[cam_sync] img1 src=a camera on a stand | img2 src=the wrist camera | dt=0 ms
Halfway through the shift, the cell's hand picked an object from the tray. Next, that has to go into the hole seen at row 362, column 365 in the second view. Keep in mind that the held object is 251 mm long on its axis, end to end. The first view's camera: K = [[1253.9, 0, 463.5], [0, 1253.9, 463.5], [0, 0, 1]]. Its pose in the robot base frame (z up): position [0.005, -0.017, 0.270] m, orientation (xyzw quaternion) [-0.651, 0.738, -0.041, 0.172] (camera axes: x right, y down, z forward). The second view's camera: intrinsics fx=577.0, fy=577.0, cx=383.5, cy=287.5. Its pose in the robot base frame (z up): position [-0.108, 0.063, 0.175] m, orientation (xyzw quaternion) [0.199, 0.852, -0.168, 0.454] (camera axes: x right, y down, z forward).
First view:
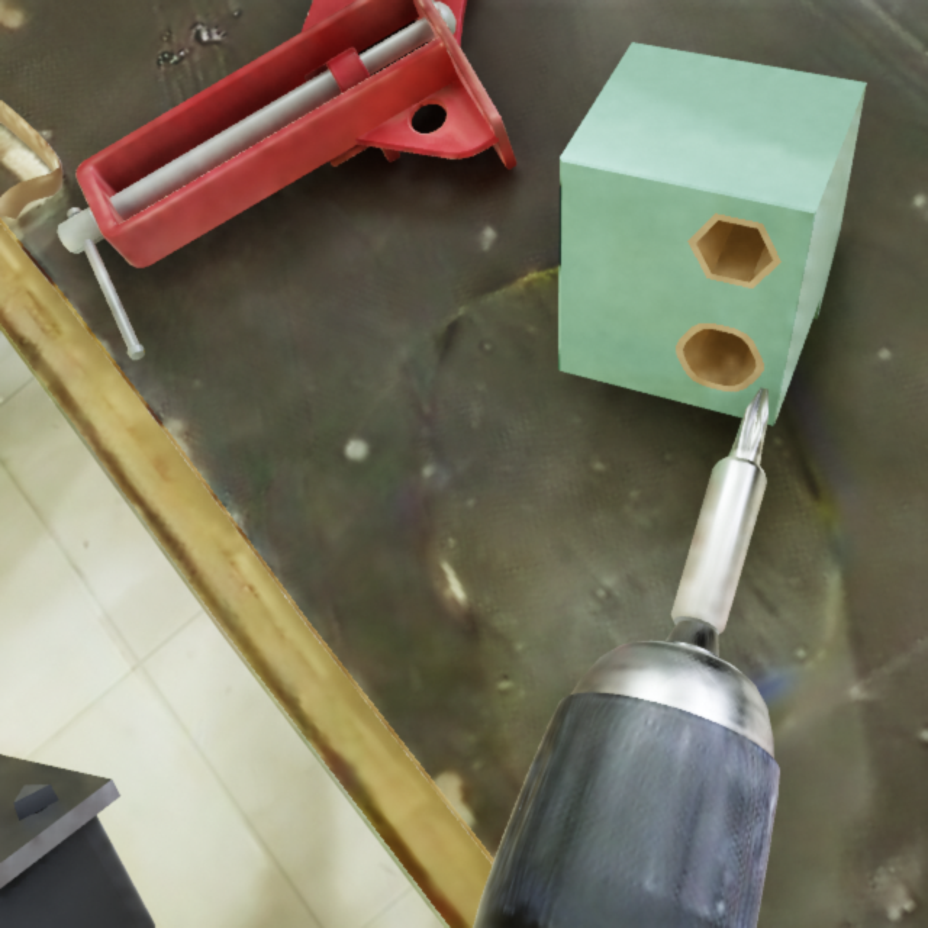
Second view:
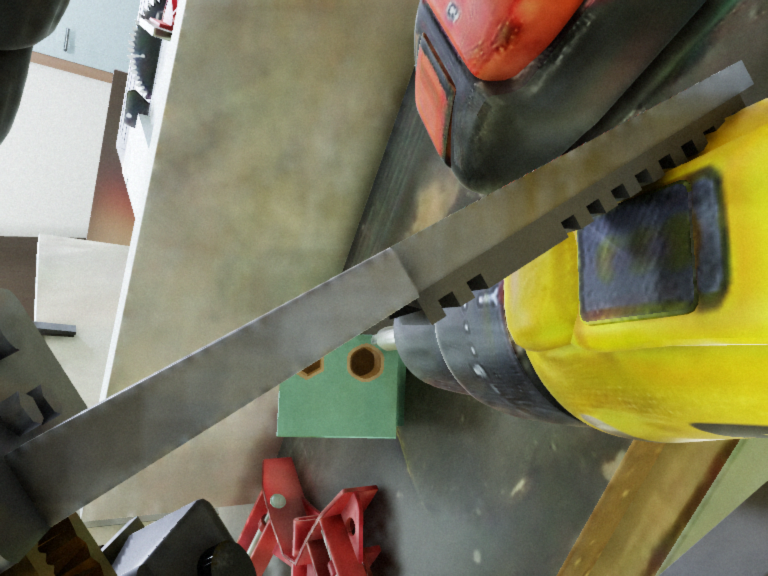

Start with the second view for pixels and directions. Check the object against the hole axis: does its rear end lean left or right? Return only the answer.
right
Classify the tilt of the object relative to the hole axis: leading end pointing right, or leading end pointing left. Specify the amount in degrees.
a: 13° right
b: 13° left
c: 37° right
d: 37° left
b
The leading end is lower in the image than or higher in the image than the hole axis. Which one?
higher
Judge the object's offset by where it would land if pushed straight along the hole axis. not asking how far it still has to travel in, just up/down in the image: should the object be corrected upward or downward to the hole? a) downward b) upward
a
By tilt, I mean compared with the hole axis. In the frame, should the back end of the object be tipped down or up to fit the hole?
down
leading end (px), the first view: (764, 388)
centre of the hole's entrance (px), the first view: (719, 358)
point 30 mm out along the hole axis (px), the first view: (672, 469)
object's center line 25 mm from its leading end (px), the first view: (732, 502)
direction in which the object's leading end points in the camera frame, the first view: [0.33, -0.85, 0.42]
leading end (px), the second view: (372, 340)
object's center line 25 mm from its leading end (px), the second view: (392, 337)
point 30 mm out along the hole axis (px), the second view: (372, 364)
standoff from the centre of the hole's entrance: 0.26 cm
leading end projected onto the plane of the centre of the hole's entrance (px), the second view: (371, 341)
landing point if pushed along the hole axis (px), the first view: (768, 379)
